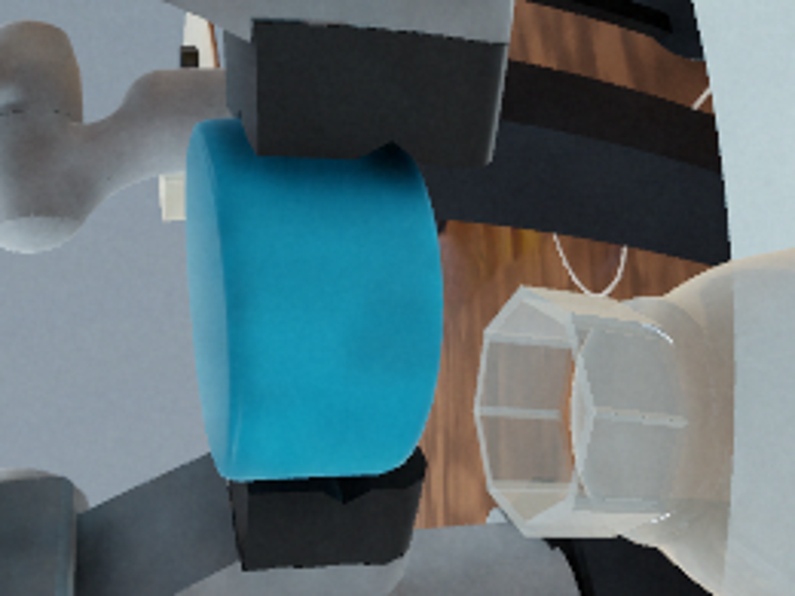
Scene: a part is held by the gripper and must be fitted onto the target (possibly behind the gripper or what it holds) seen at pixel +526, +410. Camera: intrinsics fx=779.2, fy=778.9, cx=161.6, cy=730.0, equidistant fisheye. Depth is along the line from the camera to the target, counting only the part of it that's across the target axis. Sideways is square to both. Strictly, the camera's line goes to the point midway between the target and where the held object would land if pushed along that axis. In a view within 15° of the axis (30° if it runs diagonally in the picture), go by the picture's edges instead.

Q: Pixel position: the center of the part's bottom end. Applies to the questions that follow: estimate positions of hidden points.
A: [379, 297]

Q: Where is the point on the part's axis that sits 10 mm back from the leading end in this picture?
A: [263, 297]

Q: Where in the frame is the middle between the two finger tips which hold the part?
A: [452, 300]

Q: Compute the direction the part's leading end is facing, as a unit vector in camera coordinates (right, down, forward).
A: [1.00, -0.09, 0.00]

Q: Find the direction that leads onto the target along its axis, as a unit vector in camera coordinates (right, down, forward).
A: [1.00, -0.08, 0.01]

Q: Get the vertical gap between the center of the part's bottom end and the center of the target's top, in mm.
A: 17.4

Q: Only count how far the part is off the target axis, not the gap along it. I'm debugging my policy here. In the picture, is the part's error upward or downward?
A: Upward

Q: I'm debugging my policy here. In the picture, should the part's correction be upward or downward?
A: Downward

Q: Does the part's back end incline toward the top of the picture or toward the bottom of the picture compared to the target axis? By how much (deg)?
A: 1.1 deg down

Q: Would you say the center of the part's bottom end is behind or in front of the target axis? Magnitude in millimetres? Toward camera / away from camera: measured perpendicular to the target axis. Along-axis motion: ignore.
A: 6.0 mm in front

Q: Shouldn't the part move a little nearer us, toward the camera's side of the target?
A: No

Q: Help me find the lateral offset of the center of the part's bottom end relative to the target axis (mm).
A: 11.7

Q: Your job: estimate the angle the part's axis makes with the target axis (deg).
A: 1.1
